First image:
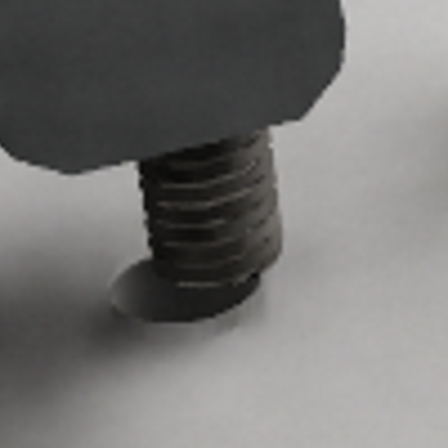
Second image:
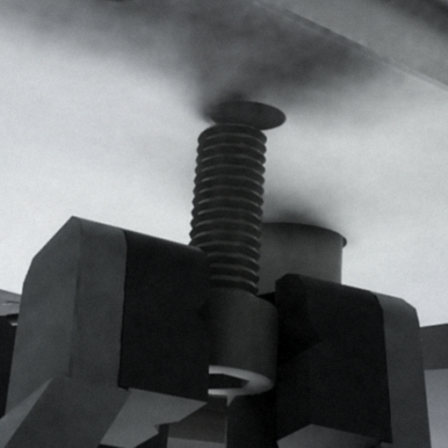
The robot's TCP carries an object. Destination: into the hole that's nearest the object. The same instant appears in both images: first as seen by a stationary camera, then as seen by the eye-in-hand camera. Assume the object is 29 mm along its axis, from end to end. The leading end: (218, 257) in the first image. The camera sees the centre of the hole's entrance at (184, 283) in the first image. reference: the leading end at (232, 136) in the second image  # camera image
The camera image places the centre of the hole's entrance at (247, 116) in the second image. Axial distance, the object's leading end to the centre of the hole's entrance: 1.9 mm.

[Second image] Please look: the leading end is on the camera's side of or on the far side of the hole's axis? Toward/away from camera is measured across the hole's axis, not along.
Far side
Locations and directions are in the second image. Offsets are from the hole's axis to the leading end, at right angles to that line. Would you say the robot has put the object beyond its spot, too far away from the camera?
Yes
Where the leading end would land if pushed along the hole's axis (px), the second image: (233, 121)
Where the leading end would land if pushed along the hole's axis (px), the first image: (220, 285)
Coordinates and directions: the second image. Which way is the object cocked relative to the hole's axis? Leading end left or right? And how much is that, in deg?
0.1 degrees left
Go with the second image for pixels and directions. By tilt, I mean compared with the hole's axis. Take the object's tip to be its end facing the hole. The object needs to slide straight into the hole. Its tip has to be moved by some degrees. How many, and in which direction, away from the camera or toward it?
3.6 degrees, toward the camera.
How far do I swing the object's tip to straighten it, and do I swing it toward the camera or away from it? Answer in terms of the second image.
3.6°, toward the camera
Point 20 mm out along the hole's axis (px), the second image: (235, 286)
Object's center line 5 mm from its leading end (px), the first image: (208, 183)
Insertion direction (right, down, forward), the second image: [0.09, -0.89, 0.44]
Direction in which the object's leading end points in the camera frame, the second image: [0.09, -0.86, 0.50]
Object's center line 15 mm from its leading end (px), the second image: (223, 258)
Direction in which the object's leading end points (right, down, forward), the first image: [0.08, 0.95, 0.31]
